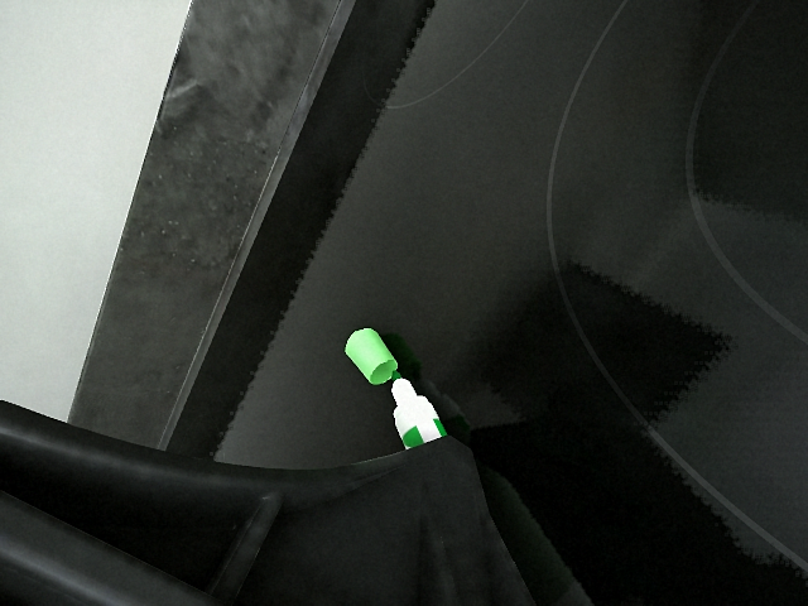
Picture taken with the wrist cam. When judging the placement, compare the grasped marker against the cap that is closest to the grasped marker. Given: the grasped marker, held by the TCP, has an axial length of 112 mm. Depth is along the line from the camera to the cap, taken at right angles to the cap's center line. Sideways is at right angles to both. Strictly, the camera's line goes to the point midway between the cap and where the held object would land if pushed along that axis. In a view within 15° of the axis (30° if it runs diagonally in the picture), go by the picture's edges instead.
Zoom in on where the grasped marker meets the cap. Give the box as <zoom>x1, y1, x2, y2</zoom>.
<zoom>350, 320, 480, 450</zoom>
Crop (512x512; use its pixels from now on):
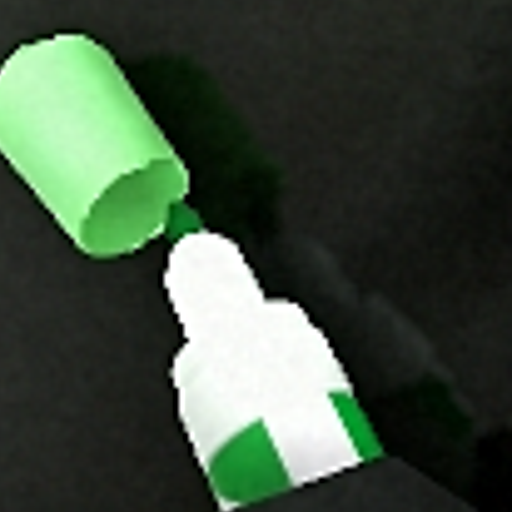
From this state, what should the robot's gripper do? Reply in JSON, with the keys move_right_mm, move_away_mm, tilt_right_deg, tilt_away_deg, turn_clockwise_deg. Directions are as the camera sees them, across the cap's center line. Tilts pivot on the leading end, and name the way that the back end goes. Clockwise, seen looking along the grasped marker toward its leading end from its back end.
{"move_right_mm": -4.0, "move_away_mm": -0.3, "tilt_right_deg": 11, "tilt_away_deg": -2, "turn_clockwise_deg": 0}
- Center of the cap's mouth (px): (134, 209)
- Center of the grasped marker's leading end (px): (173, 204)
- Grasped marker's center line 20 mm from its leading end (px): (241, 350)
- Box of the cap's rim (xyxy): [83, 163, 184, 253]
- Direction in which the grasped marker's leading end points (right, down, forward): [-0.40, -0.66, 0.64]
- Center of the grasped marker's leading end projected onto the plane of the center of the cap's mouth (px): (161, 189)
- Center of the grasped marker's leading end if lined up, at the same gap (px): (146, 224)
